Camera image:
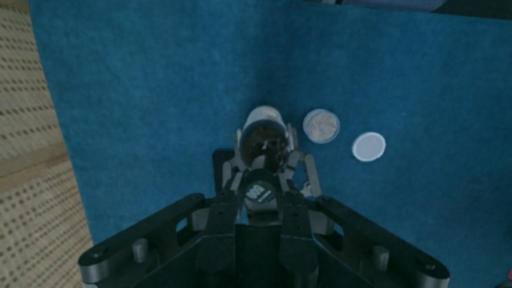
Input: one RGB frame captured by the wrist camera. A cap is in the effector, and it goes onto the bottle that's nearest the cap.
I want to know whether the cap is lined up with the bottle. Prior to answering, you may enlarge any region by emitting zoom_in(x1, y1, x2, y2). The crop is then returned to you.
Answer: zoom_in(220, 130, 320, 230)
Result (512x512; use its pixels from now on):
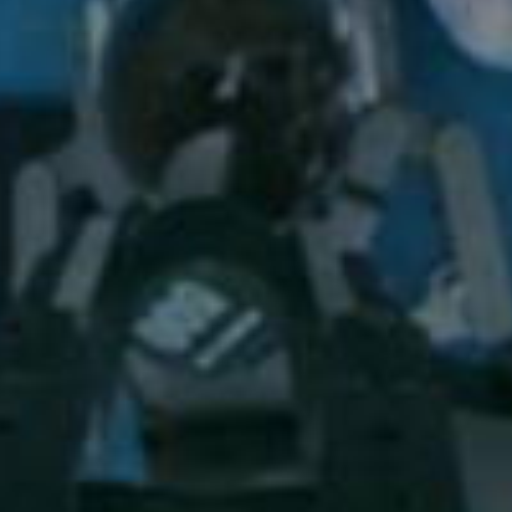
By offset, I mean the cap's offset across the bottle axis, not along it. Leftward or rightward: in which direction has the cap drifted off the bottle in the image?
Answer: Leftward
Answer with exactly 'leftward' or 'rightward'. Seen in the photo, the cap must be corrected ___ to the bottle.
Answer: rightward
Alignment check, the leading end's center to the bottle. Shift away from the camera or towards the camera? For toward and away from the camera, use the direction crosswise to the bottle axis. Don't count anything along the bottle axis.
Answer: towards
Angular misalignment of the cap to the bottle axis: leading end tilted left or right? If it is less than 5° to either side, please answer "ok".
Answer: ok
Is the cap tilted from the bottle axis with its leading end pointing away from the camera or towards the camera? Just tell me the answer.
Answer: towards
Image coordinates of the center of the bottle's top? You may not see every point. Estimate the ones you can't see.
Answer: [227, 190]
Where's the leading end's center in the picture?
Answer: [206, 255]
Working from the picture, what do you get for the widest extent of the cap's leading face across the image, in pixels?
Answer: 158
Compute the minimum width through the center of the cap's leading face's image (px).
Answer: 114
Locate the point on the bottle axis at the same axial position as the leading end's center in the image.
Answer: [227, 215]
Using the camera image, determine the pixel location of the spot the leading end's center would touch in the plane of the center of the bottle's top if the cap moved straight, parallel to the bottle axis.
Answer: [208, 228]
